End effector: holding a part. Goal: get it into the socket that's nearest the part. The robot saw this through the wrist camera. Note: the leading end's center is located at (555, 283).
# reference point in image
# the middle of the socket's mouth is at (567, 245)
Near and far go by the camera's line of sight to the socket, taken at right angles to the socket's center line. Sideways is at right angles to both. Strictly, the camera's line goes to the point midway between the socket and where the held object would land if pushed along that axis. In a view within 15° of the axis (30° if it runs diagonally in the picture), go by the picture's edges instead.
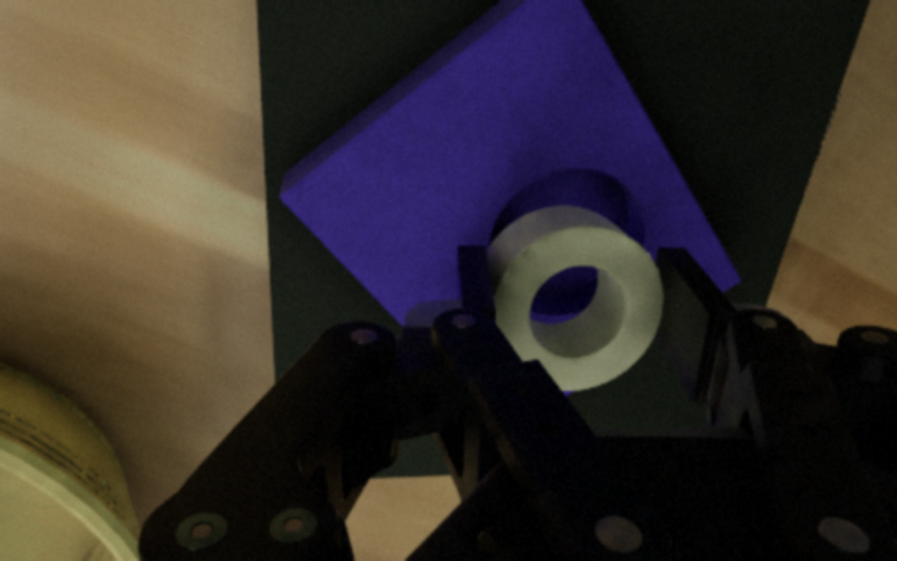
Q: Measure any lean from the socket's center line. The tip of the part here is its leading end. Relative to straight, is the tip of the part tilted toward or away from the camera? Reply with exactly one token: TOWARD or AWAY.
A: AWAY
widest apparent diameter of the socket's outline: 163 px
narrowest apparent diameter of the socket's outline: 139 px
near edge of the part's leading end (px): (512, 221)
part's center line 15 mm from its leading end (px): (572, 305)
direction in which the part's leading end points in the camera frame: [-0.13, -0.36, 0.92]
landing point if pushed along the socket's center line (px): (541, 261)
